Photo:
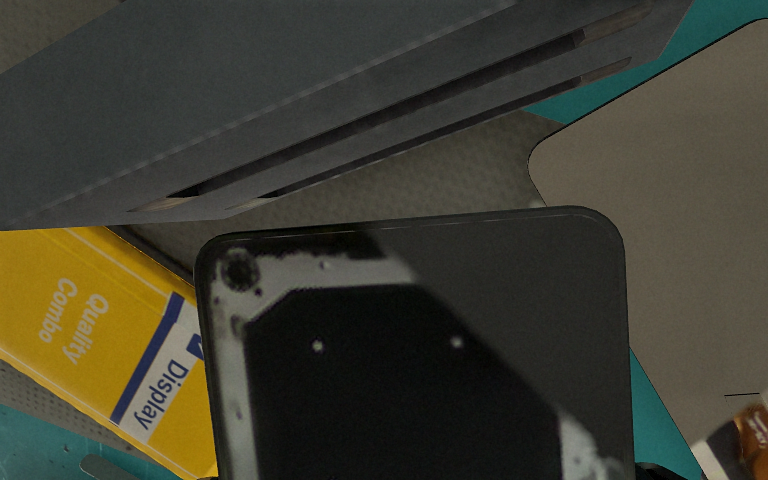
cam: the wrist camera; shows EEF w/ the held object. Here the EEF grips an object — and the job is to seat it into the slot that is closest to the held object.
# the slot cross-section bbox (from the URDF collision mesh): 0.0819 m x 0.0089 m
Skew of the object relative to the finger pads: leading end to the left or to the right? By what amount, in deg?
Right, 1°
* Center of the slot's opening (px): (353, 128)
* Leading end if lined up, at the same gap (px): (382, 222)
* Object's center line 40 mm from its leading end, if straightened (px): (456, 434)
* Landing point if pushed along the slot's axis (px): (362, 125)
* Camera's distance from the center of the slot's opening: 9.9 cm
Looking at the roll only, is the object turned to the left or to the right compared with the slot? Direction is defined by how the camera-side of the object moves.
Right
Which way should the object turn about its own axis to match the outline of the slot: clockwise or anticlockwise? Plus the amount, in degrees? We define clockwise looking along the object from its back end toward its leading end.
Anticlockwise, 9°
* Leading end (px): (391, 219)
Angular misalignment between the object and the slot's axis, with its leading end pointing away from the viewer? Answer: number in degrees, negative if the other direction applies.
-7
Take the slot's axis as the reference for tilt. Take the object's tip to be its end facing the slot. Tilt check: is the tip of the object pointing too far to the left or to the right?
right
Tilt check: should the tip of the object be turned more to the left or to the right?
left
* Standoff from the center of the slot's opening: 18 mm
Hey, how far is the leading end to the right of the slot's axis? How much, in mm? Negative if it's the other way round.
2
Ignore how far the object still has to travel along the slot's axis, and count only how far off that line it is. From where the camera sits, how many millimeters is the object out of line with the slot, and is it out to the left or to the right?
2 mm, to the right
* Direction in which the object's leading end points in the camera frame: [-0.09, -0.99, -0.10]
